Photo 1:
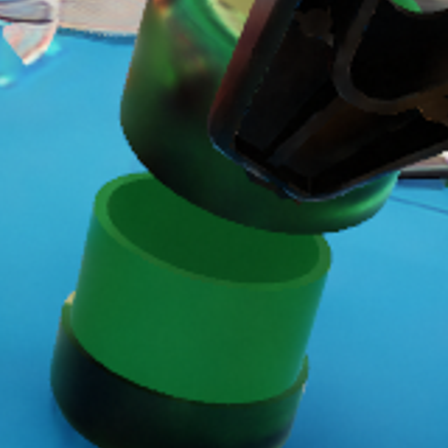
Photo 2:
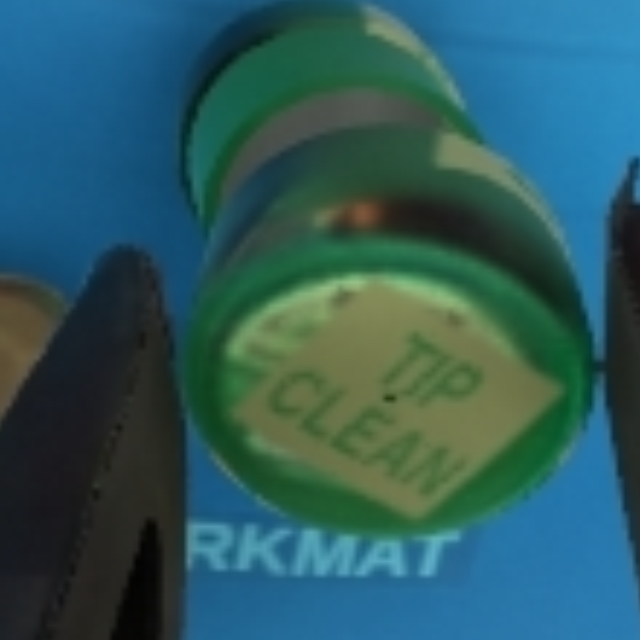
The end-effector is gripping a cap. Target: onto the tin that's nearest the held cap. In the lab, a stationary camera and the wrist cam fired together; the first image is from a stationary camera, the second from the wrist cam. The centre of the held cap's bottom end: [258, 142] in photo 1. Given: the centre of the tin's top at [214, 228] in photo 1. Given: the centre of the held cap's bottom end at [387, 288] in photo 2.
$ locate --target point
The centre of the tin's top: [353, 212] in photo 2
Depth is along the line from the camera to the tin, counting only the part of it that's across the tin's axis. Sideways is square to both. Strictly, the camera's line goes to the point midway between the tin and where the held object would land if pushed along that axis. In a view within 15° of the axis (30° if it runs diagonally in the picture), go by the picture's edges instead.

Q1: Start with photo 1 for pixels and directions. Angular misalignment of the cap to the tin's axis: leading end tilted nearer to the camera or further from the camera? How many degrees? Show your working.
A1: Leading end at [258, 142]
10 mm back along its center line: [284, 61]
If it were straight, that would be at [281, 52]
The difference has a component of 6.7 px nearer to the camera
At about 3.43 px/mm, that's 6.7 / 3.43 = 2.0 mm
Its tail end leans asin(2.0 / 10) = 12° that way, so its leading end points further from the camera
Answer: further, 12°

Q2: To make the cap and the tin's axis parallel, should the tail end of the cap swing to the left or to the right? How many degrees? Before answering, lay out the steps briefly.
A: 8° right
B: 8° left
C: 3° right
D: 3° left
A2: Leading end at [258, 142]
10 mm back along its center line: [284, 61]
If it were straight, that would be at [281, 52]
The difference has a component of 4.6 px to the right
At about 9.87 px/mm, that's 4.6 / 9.87 = 0.5 mm
Its tail end leans asin(0.5 / 10) = 3° that way, so its leading end points to the left
Answer: D

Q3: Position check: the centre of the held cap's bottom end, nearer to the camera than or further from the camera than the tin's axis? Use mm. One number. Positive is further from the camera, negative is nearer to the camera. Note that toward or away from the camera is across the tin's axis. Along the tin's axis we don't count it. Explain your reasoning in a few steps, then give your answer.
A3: Photo 1: leading end at [258, 142], tin at [214, 228]
Photo 2: leading end at [387, 288], tin at [353, 212]
Let g be the gap along the axis, d the offset away from photo 1's camera, and s the offset to the right in photo 1
s ≈ 2.3 mm
In photo 1 it looks 9.8 mm out along the axis: 0.91 g + 0.42 d = 9.8
In photo 2 it looks -0.2 mm across the axis (right is positive): 0.82 d - 0.57 s = -0.2
Solving: g = 10.1 mm, d = 1.4 mm
Answer: +1.4

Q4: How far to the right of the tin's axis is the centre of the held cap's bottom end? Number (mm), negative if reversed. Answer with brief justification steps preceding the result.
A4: Leading end at [258, 142], tin at [214, 228]
Gap along the axis ≈ 10.2 mm
Pushed straight on, it lands at [236, 228]
Its miss has a component of 21.5 px to the right
Scale that way ≈ 9.34 px/mm
Offset = 21.5 / 9.34 = 2.3 mm
Answer: +2.3

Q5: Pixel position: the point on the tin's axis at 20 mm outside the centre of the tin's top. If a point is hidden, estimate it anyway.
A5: [258, 52]

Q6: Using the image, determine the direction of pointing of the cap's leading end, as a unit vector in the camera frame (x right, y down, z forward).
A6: [-0.30, 0.64, 0.71]

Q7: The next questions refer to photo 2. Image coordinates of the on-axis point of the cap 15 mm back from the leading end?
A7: [390, 382]

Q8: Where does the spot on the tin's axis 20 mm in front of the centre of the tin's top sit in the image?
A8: [405, 318]

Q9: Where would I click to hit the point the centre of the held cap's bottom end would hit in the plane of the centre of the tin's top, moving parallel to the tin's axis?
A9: [362, 237]
